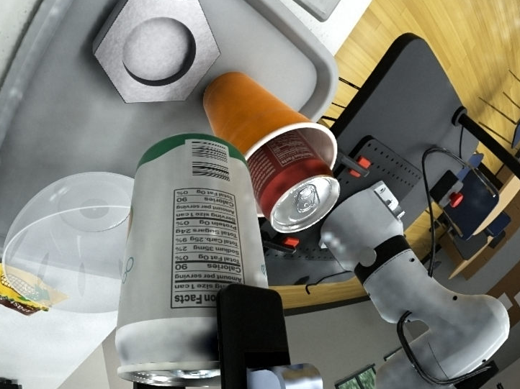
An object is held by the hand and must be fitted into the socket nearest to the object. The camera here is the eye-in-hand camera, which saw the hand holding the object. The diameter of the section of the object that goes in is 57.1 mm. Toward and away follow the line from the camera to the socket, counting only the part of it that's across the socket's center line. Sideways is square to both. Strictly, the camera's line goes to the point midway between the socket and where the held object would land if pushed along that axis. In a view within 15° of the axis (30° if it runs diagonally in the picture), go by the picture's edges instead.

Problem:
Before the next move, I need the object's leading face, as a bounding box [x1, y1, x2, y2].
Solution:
[147, 130, 237, 193]
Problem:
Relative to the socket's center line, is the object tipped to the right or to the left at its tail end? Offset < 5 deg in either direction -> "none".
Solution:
left
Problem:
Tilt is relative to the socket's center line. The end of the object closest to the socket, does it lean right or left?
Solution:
It leans right.
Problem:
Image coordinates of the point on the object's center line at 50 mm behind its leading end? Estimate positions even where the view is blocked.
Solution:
(193, 249)
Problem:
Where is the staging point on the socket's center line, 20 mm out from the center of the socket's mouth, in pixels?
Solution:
(164, 62)
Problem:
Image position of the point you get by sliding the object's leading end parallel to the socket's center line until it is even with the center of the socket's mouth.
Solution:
(153, 73)
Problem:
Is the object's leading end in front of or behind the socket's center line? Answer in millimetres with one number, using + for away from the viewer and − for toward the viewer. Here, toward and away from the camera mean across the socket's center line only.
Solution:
14.0
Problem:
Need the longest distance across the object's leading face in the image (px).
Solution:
90 px
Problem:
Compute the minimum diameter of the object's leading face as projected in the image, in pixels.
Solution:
63 px
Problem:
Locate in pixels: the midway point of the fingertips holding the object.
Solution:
(198, 306)
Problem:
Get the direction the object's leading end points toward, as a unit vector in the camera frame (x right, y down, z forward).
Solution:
[0.00, -0.68, 0.73]
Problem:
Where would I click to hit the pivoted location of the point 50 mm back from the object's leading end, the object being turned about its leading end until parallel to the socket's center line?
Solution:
(224, 241)
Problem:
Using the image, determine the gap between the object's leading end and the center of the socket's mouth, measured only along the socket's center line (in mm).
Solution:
113.8 mm
